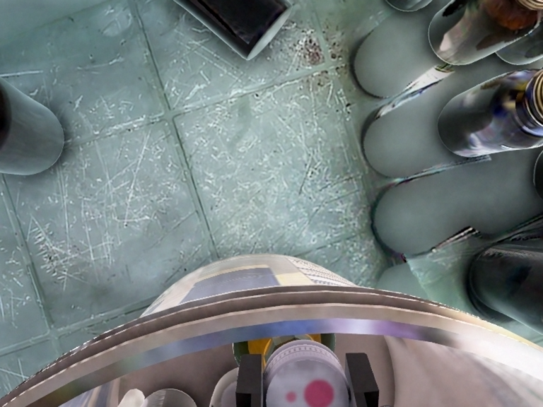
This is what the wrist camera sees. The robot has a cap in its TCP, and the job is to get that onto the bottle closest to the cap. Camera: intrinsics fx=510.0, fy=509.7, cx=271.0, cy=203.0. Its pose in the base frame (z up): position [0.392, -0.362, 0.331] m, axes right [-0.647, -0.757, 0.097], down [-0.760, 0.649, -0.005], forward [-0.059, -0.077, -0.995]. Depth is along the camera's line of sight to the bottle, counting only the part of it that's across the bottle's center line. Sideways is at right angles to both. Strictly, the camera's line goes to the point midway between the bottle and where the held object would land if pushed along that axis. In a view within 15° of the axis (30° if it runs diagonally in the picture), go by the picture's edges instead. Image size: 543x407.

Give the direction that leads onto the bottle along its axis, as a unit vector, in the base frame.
[0.00, 0.00, -1.00]

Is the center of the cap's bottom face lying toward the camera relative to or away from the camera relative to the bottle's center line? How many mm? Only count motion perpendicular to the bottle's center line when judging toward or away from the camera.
Toward, 4.6 mm

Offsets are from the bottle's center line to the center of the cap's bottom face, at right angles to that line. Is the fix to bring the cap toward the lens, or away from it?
Away from the lens, 4.6 mm.

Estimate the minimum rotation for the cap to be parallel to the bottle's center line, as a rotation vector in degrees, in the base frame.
[5, -3, 0]

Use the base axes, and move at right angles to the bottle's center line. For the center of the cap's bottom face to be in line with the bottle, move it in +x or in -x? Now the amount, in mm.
-x, 4.3 mm

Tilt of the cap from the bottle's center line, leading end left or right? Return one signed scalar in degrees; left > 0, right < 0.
-5

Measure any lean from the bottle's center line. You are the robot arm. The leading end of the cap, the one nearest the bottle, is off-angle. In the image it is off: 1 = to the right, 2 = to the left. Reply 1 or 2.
1
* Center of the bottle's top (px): (294, 366)
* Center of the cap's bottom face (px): (303, 380)
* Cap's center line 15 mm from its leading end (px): (306, 396)
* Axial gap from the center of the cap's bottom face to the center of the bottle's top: 30.3 mm
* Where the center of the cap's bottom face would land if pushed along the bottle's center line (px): (291, 355)
